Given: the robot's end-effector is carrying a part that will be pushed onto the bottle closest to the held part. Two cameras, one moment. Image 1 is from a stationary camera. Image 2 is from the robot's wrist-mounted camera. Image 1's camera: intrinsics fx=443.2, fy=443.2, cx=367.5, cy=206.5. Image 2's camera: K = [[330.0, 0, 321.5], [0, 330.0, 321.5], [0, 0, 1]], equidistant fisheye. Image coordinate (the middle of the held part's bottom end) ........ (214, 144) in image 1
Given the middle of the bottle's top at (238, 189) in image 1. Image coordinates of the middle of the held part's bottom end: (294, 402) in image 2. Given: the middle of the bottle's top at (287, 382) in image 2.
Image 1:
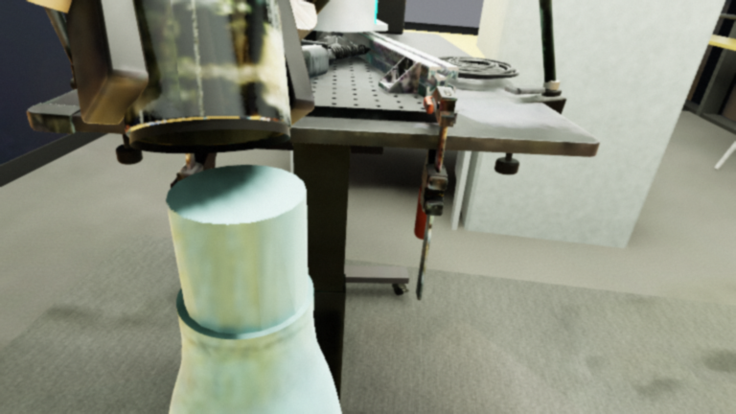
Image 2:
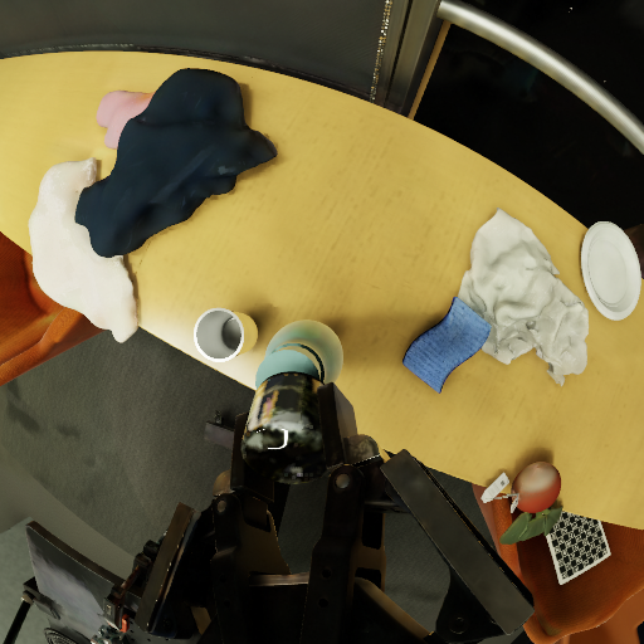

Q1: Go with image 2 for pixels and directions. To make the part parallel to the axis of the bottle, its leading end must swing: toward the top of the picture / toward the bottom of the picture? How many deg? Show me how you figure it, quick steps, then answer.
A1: Leading end at (294, 402)
30 mm back along its center line: (289, 452)
If it were straight, that would be at (286, 420)
The difference has a component of 34.8 px toward the bottom of the picture
At about 2.43 px/mm, that's 34.8 / 2.43 = 14.3 mm
Its rear end leans asin(14.3 / 30) = 28° that way, so its leading end points toward the top of the picture
Answer: down, 28°
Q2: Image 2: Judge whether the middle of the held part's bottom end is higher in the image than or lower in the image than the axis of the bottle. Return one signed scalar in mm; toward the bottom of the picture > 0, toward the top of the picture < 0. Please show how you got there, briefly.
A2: Leading end at (294, 402), bottle at (287, 382)
Gap along the axis ≈ 8.8 mm
Pushed straight on, it lands at (296, 398)
Its miss has a component of 15.8 px toward the bottom of the picture
Scale that way ≈ 2.01 px/mm
Offset = 15.8 / 2.01 = 7.9 mm
Answer: 7.9
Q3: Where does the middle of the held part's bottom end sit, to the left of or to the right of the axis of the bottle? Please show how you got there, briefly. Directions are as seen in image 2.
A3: Leading end at (294, 402), bottle at (287, 382)
Gap along the axis ≈ 8.8 mm
Pushed straight on, it lands at (296, 398)
Its miss has a component of 8.7 px to the right
Scale that way ≈ 2.04 px/mm
Offset = 8.7 / 2.04 = 4.3 mm
Answer: right
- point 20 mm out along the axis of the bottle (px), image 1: (231, 107)
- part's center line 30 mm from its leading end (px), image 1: (200, 19)
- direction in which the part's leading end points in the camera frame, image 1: [0.11, 0.99, 0.02]
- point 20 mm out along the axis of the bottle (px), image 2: (281, 390)
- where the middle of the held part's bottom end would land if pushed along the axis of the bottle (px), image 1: (218, 177)
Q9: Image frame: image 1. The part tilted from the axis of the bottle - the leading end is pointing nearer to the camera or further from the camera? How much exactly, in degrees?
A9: nearer, 28°
